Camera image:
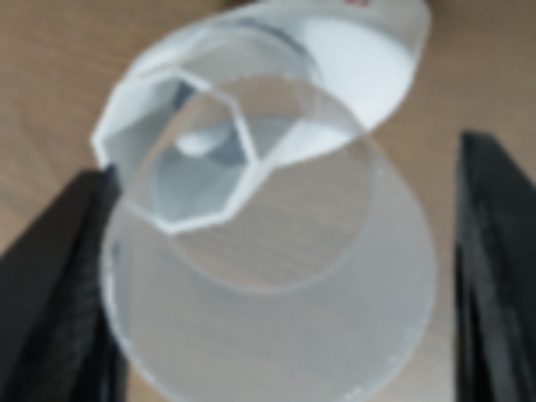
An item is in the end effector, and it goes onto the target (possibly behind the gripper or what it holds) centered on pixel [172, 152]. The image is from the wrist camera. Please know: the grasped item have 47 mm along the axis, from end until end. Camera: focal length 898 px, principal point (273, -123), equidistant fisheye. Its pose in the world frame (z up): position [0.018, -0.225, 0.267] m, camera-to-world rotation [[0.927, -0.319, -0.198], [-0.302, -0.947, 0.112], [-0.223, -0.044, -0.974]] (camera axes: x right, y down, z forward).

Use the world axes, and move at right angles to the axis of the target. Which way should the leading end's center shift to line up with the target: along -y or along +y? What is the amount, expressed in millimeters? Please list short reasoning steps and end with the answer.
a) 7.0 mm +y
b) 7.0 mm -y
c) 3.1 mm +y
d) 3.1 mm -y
Move right ≈ -15.4 mm, along [0.95, -0.31, 0.00]
Move toward the bottom of the picture ≈ -2.3 mm, along [-0.31, -0.95, 0.00]
y: -15.4 × -0.31 + -2.3 × -0.95 = 7.0 mm
Final answer: a

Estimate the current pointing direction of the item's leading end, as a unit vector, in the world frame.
[-0.26, -0.03, -0.97]

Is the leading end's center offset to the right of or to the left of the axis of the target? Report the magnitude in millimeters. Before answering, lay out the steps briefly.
Leading end at (265, 186), target at (172, 152)
Gap along the axis ≈ 6.1 mm
Pushed straight on, it lands at (275, 174)
Its miss has a component of 102.5 px right
Scale that way ≈ 6.65 px/mm
Offset = 102.5 / 6.65 = 15.4 mm
Final answer: Right, 15.4 mm

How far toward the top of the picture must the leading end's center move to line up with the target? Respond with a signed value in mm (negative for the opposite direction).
2.3

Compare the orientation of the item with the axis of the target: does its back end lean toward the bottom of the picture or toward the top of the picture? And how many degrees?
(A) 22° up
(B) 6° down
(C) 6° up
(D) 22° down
C

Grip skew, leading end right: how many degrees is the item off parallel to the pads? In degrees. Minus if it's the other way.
0

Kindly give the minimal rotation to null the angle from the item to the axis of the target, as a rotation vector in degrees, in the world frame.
[2, -15, 0]

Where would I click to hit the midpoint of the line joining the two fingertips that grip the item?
(277, 219)

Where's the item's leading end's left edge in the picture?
(150, 182)

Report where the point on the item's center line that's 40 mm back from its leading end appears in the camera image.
(267, 265)

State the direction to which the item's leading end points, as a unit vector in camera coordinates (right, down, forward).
[-0.01, 0.15, 0.99]

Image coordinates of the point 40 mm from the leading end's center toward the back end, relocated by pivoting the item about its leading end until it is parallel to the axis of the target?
(168, 301)

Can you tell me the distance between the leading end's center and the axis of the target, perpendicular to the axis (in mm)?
15.6 mm
